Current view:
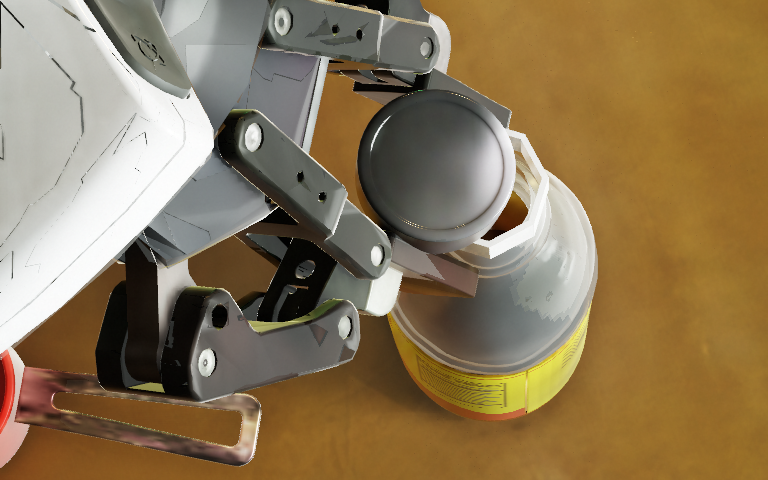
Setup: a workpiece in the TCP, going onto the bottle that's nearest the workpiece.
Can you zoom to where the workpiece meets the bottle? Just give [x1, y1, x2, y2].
[260, 10, 640, 390]
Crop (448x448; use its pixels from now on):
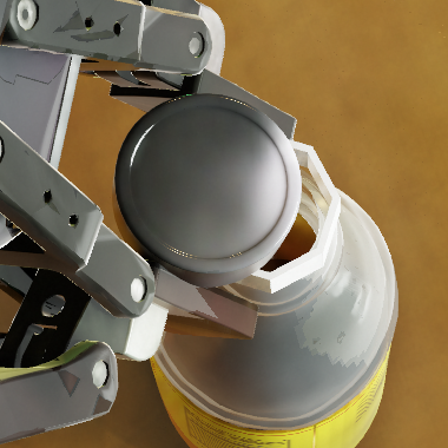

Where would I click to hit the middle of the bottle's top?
(262, 204)

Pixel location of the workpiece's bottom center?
(201, 199)

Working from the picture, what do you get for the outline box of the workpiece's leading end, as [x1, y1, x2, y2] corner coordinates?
[111, 113, 291, 288]

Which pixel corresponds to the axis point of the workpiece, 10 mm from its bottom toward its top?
(206, 189)

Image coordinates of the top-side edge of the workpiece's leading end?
(201, 110)

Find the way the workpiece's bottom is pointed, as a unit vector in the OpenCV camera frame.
[-0.07, 0.17, 0.98]

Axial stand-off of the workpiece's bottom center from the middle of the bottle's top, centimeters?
Unclear when looking along the axis: about 0 to 7 cm. A side view would settle it.

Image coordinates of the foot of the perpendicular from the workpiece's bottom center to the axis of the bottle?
(262, 197)

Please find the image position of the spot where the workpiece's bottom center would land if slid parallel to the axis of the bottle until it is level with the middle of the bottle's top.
(202, 207)

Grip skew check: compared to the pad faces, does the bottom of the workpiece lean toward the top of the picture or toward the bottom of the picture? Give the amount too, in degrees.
down, 1 deg

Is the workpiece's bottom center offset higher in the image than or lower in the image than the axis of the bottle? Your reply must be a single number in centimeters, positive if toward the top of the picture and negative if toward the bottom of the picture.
0.0

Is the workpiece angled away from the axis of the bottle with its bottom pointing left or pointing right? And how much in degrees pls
left, 7 deg

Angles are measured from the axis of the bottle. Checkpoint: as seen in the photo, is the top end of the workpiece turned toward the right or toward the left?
right

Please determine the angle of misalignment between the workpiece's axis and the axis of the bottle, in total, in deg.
7 deg
